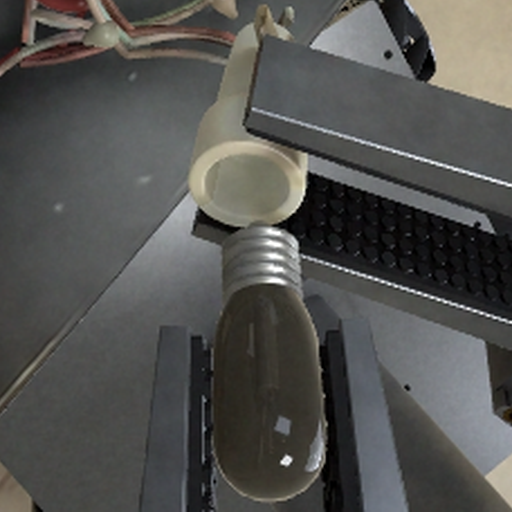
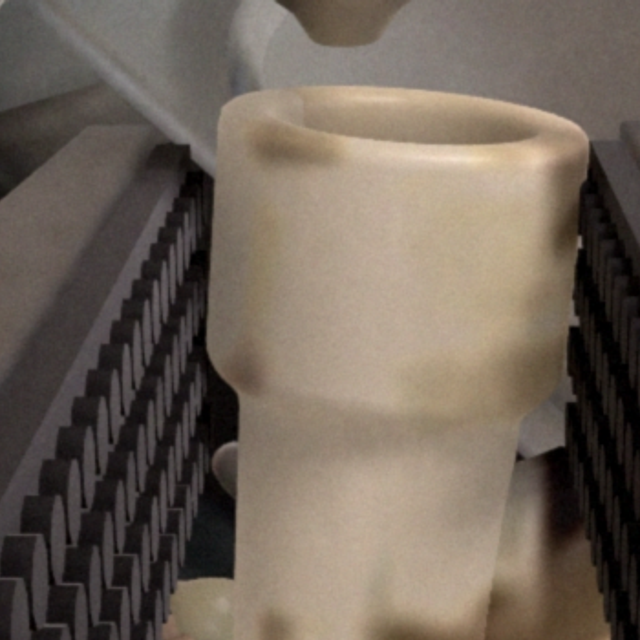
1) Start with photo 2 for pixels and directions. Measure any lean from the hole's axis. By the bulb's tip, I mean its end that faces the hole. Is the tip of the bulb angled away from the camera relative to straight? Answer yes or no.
yes
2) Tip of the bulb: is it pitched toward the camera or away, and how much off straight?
Away, 9°
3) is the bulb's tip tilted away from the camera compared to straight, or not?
yes
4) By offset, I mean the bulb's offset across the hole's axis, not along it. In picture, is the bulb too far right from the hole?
No
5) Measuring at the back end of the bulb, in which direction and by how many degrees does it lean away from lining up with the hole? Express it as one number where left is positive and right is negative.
+5°
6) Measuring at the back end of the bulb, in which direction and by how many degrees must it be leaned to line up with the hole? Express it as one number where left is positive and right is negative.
-5°
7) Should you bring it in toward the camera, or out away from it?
Out away from it
